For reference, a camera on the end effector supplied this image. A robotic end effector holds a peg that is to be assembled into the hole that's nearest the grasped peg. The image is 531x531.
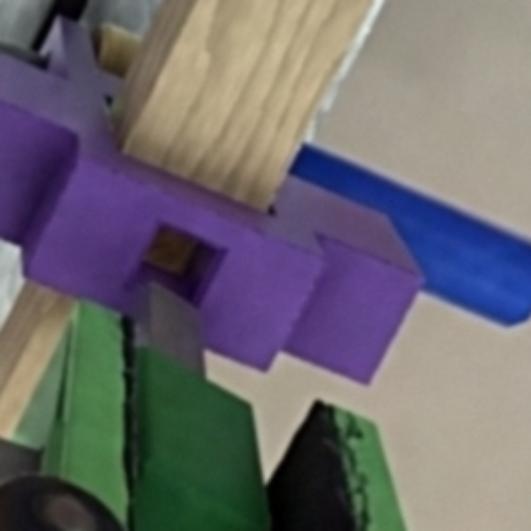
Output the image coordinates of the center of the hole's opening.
[175, 268]
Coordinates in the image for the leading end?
[157, 305]
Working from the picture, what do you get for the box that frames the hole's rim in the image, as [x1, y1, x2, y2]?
[128, 224, 223, 311]
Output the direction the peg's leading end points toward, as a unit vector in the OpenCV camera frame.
[-0.02, -0.22, 0.97]
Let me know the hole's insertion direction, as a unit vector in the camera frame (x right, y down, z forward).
[-0.11, -0.21, 0.97]
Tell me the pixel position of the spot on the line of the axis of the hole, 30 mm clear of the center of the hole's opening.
[207, 384]
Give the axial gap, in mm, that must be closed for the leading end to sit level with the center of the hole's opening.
3 mm
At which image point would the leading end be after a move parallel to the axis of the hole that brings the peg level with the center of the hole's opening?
[154, 293]
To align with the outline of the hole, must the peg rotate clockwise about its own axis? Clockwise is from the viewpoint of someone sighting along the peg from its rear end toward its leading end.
No
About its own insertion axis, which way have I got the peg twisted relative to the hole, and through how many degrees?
Clockwise, through 7 degrees.
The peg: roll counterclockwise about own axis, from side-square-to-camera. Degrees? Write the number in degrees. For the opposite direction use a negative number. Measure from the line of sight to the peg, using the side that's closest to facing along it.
-34
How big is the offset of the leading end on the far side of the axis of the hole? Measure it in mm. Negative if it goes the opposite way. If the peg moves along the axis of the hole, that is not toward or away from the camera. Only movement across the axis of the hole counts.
+3
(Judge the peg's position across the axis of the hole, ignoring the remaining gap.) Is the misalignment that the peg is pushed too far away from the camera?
Yes
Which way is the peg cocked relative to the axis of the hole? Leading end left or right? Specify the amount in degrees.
5 deg right
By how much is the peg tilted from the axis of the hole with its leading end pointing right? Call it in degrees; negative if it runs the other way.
+5
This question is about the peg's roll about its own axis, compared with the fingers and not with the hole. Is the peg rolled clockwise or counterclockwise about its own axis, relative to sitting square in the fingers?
Clockwise
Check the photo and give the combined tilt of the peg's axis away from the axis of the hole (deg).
5
